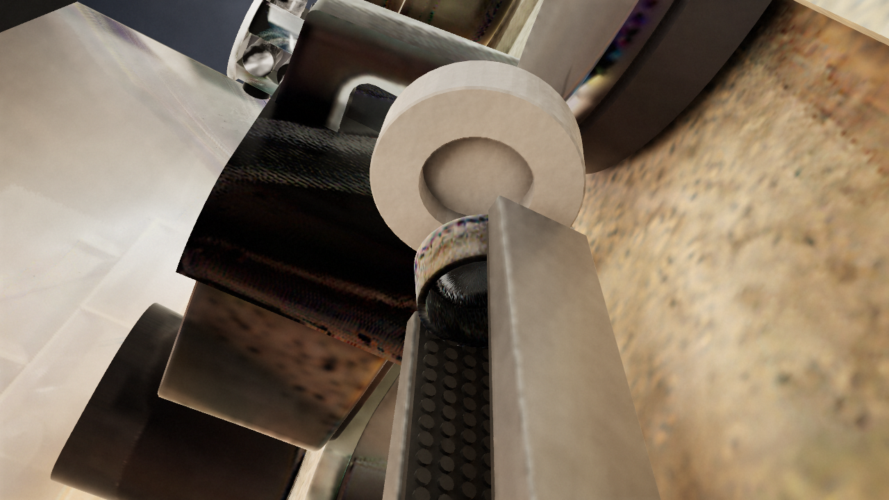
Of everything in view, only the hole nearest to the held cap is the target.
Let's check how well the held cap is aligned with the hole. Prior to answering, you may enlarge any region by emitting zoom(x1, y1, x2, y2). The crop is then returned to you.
zoom(330, 50, 650, 370)
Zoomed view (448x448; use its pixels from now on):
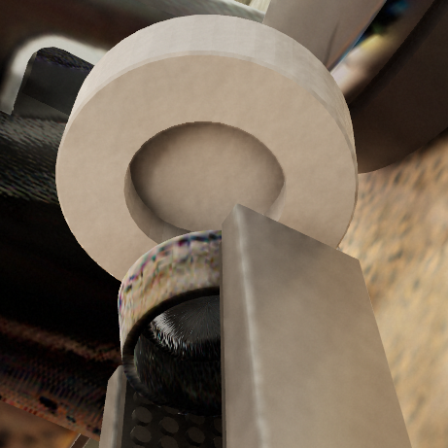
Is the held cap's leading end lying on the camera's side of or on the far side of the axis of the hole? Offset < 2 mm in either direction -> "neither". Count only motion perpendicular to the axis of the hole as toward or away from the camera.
neither
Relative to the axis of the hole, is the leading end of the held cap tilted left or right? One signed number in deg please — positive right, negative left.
-11
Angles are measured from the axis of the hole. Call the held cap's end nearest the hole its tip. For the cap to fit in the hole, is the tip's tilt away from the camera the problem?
No
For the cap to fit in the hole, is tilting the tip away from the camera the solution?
Yes
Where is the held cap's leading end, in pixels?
(206, 293)
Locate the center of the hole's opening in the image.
(204, 193)
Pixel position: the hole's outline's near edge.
(211, 121)
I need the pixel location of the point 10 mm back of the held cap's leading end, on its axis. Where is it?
(213, 338)
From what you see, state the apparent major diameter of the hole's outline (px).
163 px
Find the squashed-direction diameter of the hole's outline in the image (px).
135 px
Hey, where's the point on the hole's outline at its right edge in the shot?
(286, 201)
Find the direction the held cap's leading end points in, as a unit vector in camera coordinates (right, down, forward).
[-0.08, -0.69, 0.72]
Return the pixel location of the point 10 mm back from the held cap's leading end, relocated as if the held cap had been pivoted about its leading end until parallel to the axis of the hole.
(202, 333)
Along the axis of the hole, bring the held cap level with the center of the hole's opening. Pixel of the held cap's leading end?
(216, 195)
